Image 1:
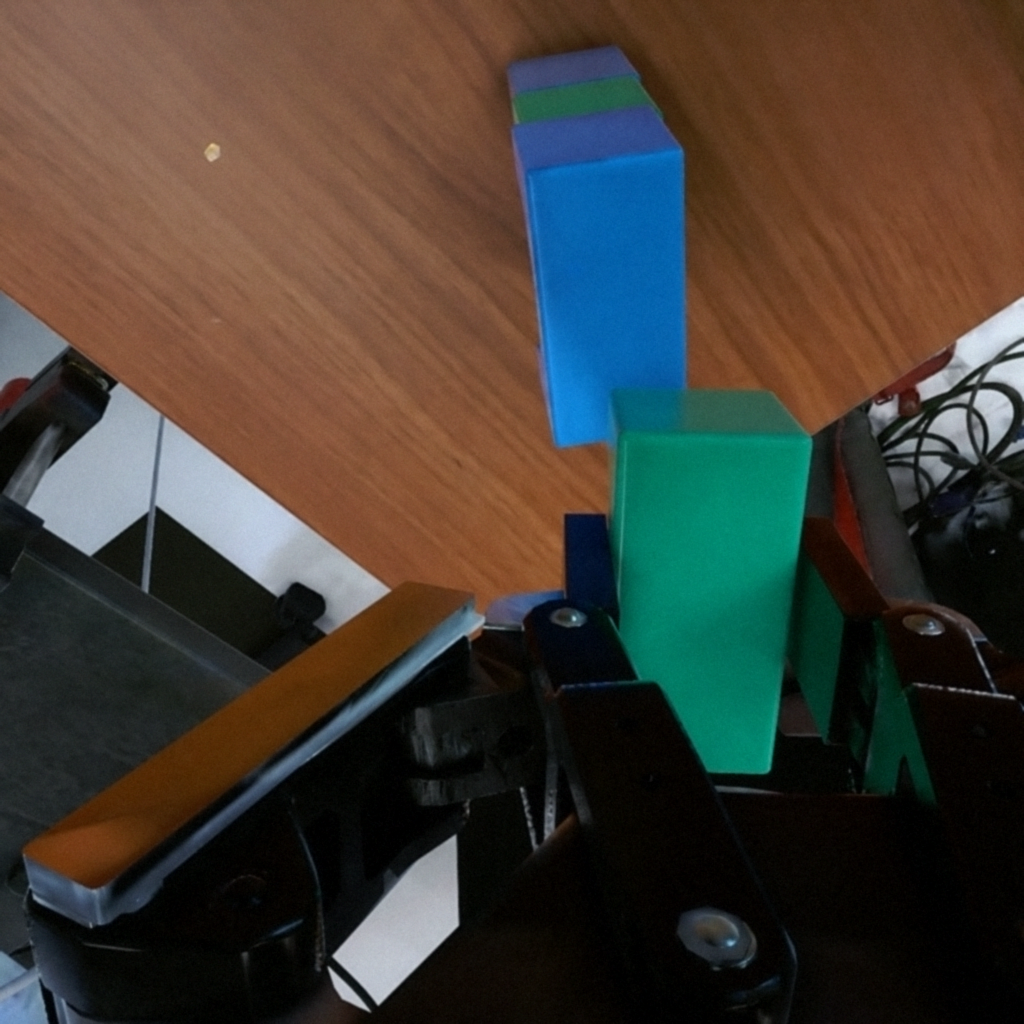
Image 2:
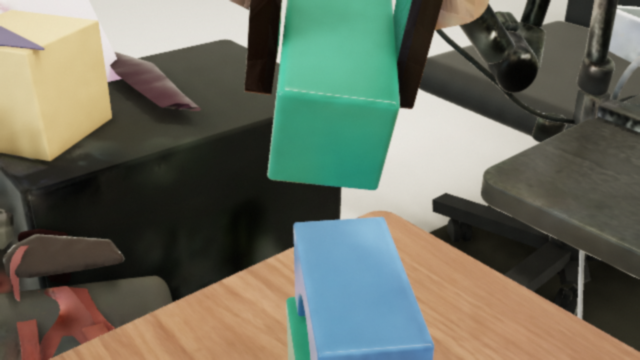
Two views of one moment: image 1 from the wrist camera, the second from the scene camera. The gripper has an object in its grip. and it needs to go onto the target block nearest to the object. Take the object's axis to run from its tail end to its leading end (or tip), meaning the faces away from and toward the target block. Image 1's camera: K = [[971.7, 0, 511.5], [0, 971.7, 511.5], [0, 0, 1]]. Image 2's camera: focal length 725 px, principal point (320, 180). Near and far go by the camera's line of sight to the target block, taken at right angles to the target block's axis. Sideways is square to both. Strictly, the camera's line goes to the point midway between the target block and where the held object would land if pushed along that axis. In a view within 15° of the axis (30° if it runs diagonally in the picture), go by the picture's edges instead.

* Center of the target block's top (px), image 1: (613, 313)
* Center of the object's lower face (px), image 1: (678, 544)
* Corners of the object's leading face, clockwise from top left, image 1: (608, 385), (774, 388), (741, 685), (594, 681)
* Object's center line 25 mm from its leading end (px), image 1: (697, 604)
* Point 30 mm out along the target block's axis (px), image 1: (642, 392)
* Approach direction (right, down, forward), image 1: [-0.08, -0.61, 0.79]
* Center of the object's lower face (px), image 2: (325, 112)
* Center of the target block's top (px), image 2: (355, 275)
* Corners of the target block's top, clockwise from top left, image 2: (292, 220), (385, 214), (437, 346), (316, 356)
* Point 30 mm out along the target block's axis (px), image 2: (359, 179)
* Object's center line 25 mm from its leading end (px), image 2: (337, 40)
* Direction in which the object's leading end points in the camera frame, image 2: [-0.12, 0.69, 0.71]
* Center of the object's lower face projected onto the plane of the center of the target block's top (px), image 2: (324, 218)
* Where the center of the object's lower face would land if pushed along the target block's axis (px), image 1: (643, 438)
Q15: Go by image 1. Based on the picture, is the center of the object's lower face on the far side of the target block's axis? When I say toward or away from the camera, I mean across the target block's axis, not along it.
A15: Yes
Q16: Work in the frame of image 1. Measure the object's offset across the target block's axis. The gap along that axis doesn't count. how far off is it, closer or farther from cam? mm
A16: farther, 31 mm
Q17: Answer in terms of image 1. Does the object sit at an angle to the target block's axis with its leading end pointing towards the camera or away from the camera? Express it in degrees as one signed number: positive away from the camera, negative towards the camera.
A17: 18
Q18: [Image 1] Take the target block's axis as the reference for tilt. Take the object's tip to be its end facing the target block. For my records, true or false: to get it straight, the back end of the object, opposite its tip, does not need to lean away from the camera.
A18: False
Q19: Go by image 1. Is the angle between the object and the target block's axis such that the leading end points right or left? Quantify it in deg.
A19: 0 deg
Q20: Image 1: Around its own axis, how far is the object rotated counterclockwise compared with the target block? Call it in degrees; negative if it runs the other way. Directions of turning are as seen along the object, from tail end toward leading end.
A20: -8
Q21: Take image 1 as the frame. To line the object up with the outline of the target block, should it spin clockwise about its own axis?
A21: No
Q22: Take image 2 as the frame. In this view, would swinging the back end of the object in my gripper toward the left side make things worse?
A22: No
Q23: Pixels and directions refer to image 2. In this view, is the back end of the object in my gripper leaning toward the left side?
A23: No
